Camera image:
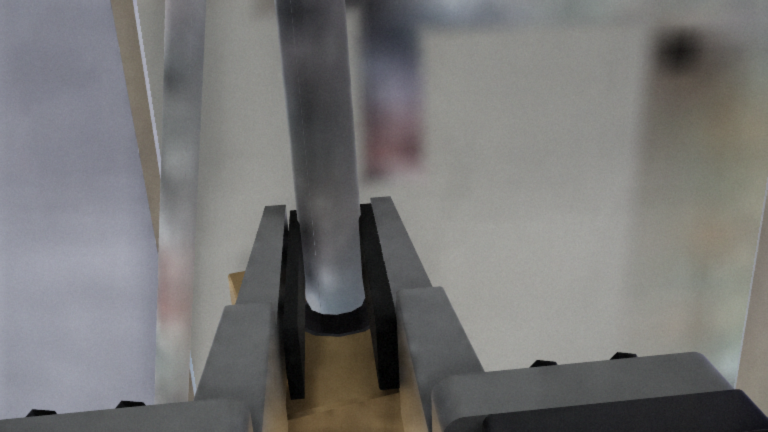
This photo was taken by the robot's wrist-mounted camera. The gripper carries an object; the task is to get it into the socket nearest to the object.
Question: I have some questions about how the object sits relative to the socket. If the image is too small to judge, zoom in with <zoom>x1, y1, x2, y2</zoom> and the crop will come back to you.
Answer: <zoom>200, 132, 500, 432</zoom>
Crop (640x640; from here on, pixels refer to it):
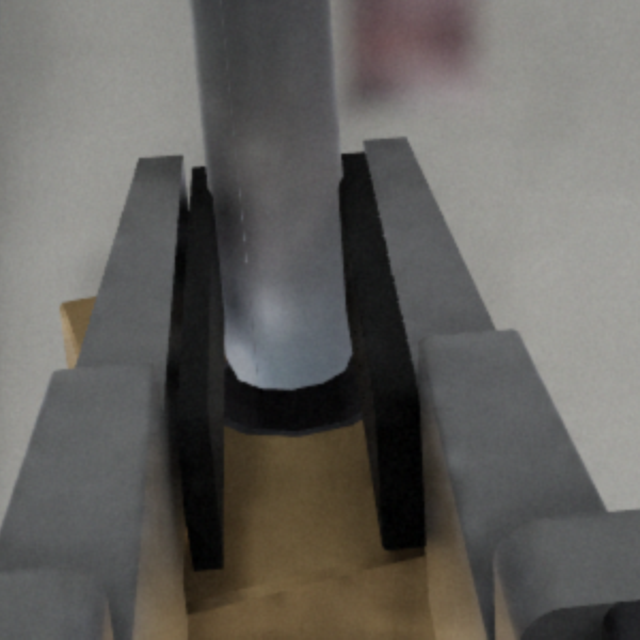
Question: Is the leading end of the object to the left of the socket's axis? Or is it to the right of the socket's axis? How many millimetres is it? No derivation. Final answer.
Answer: 0 mm
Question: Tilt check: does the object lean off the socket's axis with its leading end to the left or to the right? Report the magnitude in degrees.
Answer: 0 degrees
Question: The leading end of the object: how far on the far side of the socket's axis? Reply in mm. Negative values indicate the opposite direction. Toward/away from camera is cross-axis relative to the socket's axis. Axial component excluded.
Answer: 4
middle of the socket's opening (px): (297, 386)
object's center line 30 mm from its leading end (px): (264, 54)
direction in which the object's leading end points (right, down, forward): [0.06, 0.94, 0.34]
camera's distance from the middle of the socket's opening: 13.9 cm
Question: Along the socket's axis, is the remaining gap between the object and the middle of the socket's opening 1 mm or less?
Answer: yes
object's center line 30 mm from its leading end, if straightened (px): (266, 54)
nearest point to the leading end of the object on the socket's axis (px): (297, 383)
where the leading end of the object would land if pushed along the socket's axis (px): (292, 367)
